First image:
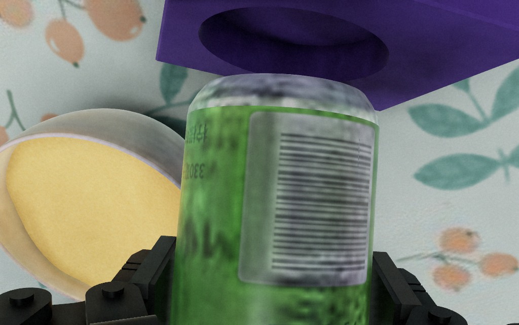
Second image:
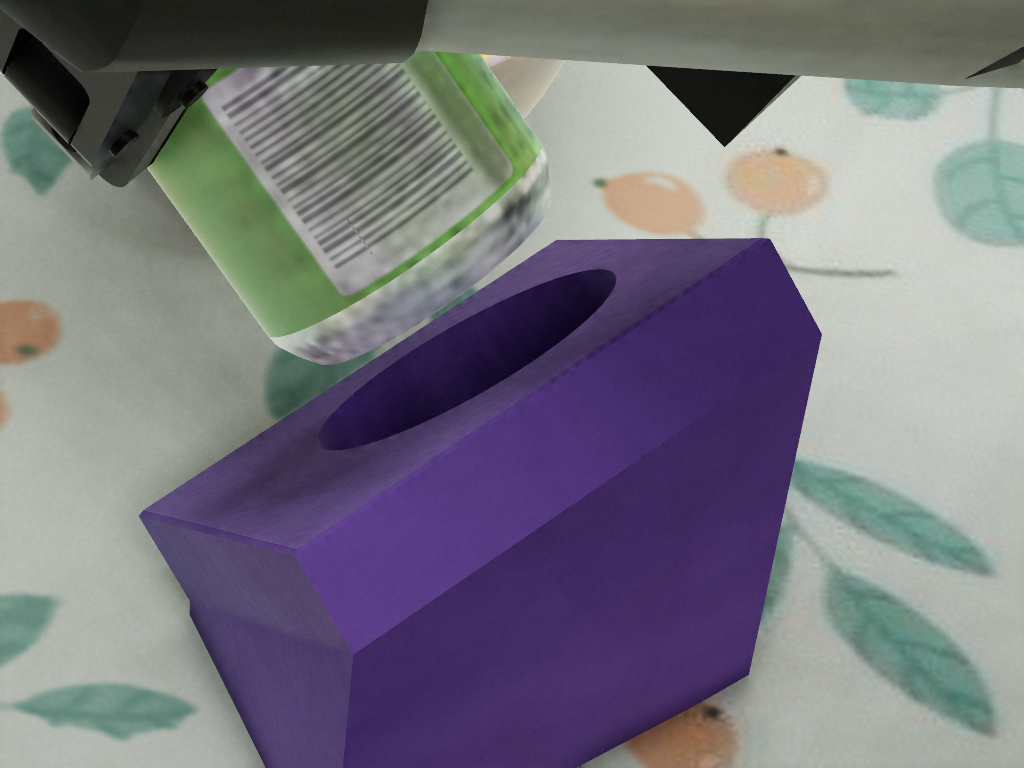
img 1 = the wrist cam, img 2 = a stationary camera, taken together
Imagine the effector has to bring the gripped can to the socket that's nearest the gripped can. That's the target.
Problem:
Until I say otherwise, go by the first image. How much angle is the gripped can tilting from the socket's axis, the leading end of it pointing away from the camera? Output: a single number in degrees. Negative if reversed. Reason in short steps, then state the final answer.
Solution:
If it were straight, the gripped can would be seen about 74° from end-on
It's seen about 77° from end-on
Its rear end leans 77 - 74 = 3° further from the camera, so its leading end points nearer to the camera
Final answer: -3

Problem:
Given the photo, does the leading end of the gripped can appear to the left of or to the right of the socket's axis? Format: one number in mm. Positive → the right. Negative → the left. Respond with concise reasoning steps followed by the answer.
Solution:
Leading end at [284, 94], socket at [292, 51]
Gap along the axis ≈ 14.9 mm
Pushed straight in, it lands at [291, 47]
Its miss has a component of 1.3 px to the left
Scale that way ≈ 3.22 px/mm
Offset = 1.3 / 3.22 = 0.4 mm
Final answer: -0.4

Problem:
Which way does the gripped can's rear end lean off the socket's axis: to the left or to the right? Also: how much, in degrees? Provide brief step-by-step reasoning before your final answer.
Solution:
Leading end at [284, 94]
50 mm back along its center line: [272, 260]
If it were straight, that would be at [259, 260]
The difference has a component of 12.8 px to the right
At about 3.41 px/mm, that's 12.8 / 3.41 = 3.8 mm
Its rear end leans asin(3.8 / 50) = 4° that way, so its leading end points to the left
Final answer: Right, 4°

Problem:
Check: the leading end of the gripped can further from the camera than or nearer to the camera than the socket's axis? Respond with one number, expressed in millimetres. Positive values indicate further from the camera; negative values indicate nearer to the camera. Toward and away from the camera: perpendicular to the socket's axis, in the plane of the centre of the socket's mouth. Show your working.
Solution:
The first image: leading end at [284, 94], socket at [292, 51]
The second image: leading end at [434, 281], socket at [465, 358]
Let g be the gap along the axis, d the offset away from the first image's camera, and s the offset to the right in the first image
s ≈ -0.4 mm
In the first image it looks 12.9 mm out along the axis: 0.94 g + 0.35 d = 12.9
In the second image it looks 1.8 mm across the axis (right is positive): -0.54 d - 0.84 s = 1.8
Solving: g = 14.7 mm, d = -2.7 mm
Final answer: -2.7
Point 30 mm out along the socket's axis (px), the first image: [278, 144]
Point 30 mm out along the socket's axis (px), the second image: [380, 209]
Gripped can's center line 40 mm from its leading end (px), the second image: [300, 91]
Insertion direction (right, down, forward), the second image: [0.48, 0.85, 0.22]
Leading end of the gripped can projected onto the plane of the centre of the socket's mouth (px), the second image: [476, 355]

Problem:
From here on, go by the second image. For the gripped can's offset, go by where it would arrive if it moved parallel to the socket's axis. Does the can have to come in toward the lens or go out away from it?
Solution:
out

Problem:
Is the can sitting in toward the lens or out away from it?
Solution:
in
